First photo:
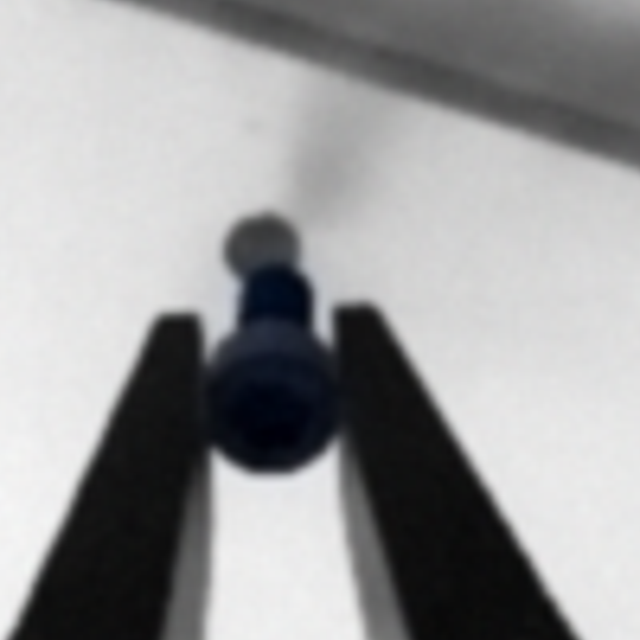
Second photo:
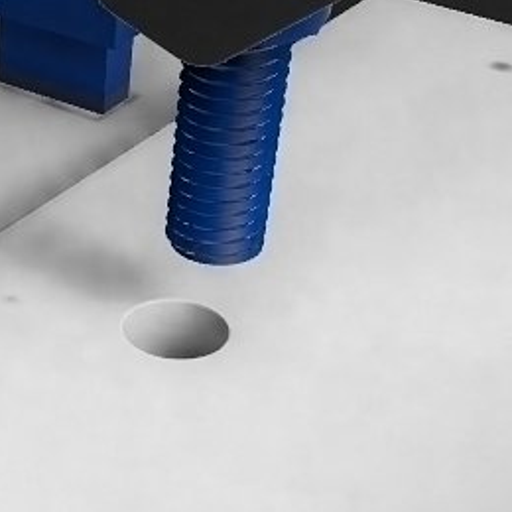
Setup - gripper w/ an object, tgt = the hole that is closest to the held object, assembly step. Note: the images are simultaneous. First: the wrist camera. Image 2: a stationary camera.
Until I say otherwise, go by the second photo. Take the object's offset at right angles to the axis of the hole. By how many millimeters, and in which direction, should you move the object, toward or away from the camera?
1.1 mm toward the camera

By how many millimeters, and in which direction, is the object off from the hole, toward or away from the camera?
1.1 mm away from the camera

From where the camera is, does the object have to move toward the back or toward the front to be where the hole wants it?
front

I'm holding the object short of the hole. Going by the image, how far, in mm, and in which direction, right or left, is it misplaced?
2.3 mm, right
